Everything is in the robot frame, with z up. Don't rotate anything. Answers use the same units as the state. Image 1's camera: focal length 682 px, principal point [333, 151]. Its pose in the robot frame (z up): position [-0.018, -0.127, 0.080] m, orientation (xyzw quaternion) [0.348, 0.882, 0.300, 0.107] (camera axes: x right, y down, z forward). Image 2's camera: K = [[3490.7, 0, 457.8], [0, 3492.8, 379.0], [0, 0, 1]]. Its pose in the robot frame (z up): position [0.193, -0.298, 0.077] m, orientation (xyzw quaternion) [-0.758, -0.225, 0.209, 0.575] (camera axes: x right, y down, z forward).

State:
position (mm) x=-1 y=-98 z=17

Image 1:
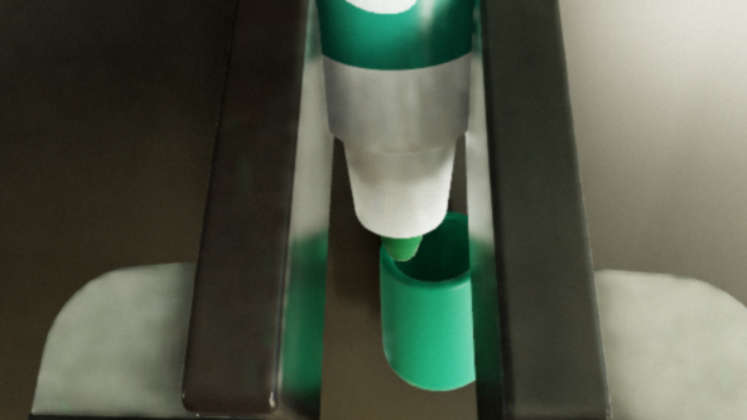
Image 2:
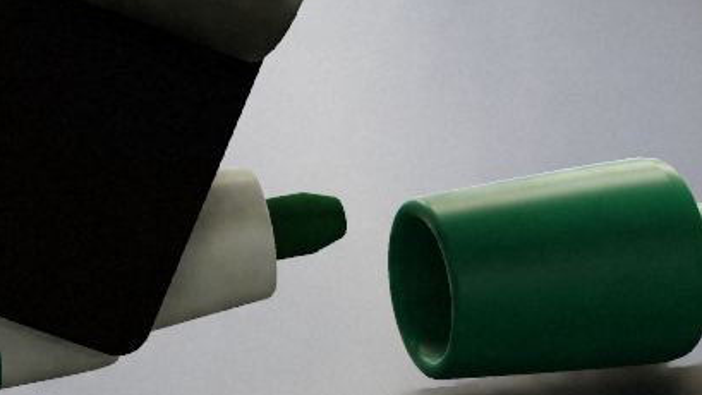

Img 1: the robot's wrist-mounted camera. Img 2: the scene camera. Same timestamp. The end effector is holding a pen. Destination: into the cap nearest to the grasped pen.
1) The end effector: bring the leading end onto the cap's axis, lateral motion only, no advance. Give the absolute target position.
x=-5 y=-95 z=9
